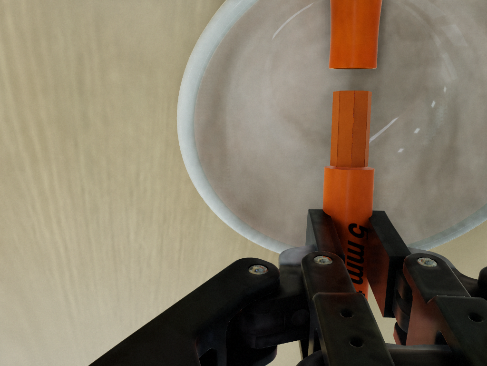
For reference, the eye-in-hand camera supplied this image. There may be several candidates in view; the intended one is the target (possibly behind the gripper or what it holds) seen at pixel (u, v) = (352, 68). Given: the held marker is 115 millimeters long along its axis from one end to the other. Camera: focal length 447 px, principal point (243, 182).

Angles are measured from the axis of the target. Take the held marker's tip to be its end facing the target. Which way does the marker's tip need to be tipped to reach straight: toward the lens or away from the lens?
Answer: Toward the lens, by 5°.
